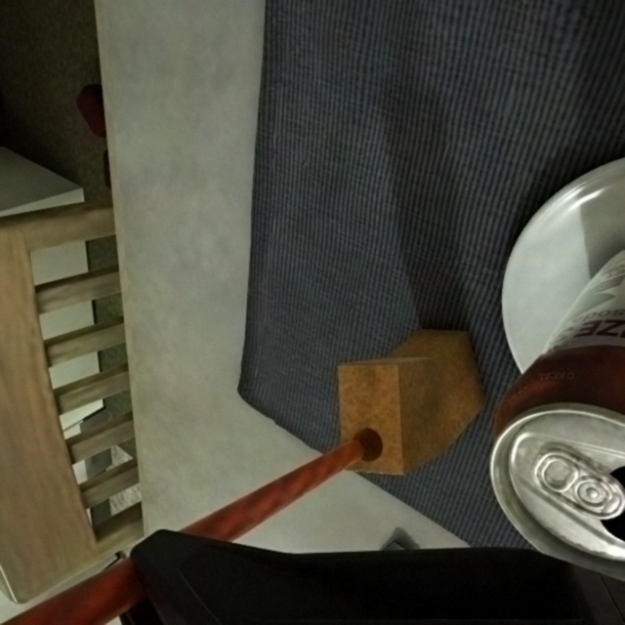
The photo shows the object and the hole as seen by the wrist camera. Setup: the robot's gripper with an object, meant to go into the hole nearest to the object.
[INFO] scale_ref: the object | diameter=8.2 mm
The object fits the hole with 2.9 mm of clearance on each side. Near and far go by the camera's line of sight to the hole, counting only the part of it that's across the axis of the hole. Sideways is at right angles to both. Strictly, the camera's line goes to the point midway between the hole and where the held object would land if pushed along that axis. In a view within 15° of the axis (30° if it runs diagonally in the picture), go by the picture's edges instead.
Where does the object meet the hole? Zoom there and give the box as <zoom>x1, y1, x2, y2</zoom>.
<zoom>290, 390, 390, 490</zoom>
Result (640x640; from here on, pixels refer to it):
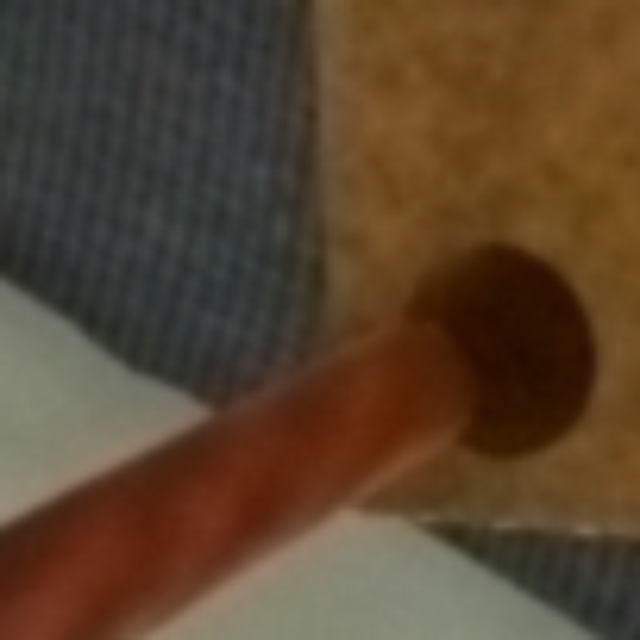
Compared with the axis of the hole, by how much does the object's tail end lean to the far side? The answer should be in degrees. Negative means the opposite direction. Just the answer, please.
-9
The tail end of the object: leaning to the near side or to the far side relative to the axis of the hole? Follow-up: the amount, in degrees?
9 degrees to the near side
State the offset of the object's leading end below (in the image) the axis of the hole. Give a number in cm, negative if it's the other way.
0.02
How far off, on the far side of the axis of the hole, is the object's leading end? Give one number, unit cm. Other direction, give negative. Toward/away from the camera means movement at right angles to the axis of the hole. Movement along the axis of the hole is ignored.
0.23
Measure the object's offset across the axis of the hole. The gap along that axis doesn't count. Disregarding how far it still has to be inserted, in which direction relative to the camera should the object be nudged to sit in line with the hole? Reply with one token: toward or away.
toward
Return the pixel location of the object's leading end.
(414, 385)
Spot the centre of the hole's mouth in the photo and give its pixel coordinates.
(496, 350)
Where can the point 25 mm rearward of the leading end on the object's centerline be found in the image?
(289, 457)
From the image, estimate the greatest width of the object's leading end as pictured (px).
132
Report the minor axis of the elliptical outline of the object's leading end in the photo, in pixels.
122
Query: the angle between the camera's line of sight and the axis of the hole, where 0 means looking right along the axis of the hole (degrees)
27
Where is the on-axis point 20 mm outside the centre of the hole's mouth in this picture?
(355, 405)
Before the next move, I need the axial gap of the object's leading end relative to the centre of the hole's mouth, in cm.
0.79
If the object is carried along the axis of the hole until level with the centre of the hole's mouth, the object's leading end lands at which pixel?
(467, 364)
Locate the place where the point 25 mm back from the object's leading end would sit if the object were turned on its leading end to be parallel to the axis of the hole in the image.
(222, 461)
